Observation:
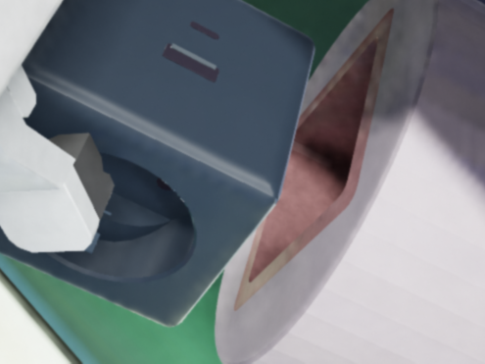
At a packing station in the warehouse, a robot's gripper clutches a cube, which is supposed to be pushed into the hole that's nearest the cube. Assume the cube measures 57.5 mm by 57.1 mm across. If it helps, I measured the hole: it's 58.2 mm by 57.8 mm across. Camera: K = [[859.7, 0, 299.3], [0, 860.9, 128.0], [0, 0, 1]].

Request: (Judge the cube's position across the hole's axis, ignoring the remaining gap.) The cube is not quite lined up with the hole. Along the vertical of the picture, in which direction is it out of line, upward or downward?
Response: Downward
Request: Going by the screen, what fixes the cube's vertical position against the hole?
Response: Bring it higher
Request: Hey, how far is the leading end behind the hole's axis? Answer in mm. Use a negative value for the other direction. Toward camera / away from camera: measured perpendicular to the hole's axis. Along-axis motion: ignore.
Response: -31.6
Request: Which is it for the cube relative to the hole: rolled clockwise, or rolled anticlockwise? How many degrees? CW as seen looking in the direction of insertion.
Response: Anticlockwise, 8 degrees
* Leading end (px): [251, 185]
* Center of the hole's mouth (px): [313, 160]
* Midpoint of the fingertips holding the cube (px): [125, 114]
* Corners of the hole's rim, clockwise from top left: [380, 31], [345, 190], [246, 286], [289, 138]
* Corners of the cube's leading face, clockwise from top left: [321, 44], [284, 202], [180, 331], [228, 174]
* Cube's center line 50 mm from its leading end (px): [60, 92]
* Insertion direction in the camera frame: [0.87, 0.44, 0.22]
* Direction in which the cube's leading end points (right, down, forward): [0.87, 0.45, 0.21]
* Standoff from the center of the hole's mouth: 19.0 mm
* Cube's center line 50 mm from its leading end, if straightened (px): [60, 92]
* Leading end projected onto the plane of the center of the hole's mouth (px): [319, 218]
